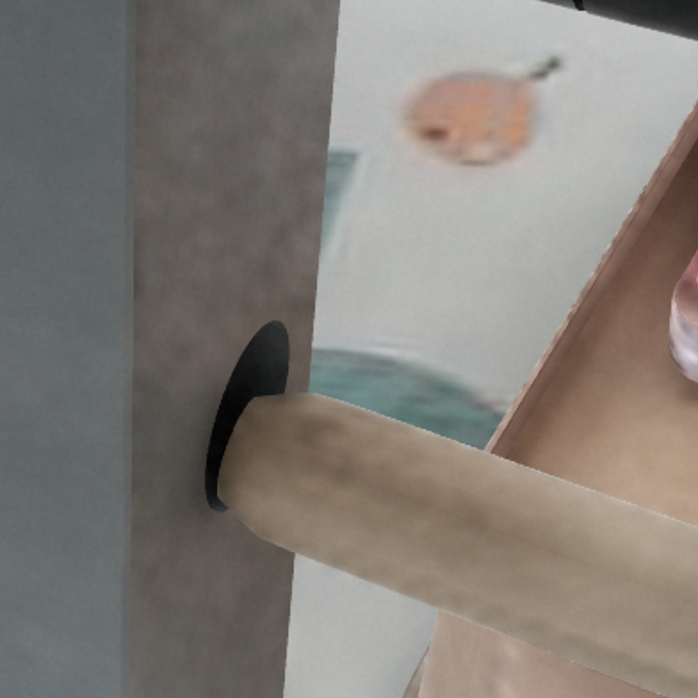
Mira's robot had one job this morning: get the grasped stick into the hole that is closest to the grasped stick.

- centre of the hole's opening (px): (248, 417)
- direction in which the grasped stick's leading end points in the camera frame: [-0.90, -0.37, 0.23]
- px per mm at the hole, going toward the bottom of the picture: 10.7
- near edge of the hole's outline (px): (218, 407)
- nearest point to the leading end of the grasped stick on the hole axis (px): (259, 421)
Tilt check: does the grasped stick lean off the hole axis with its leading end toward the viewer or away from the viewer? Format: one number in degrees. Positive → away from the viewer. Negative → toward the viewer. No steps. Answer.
-4.6
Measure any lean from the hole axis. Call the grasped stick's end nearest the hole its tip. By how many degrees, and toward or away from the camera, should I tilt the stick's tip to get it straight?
4.6 degrees, away from the camera.
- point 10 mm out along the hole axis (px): (345, 448)
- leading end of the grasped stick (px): (239, 448)
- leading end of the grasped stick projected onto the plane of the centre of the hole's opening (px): (227, 444)
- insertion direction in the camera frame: [-0.89, -0.34, 0.31]
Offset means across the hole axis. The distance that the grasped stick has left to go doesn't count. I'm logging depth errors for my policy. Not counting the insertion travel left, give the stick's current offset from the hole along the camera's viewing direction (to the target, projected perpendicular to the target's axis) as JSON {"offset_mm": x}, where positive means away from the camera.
{"offset_mm": -3.6}
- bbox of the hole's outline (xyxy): [204, 320, 289, 512]
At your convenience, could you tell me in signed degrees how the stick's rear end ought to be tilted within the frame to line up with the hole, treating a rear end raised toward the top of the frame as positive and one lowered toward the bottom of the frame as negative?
+1.9°
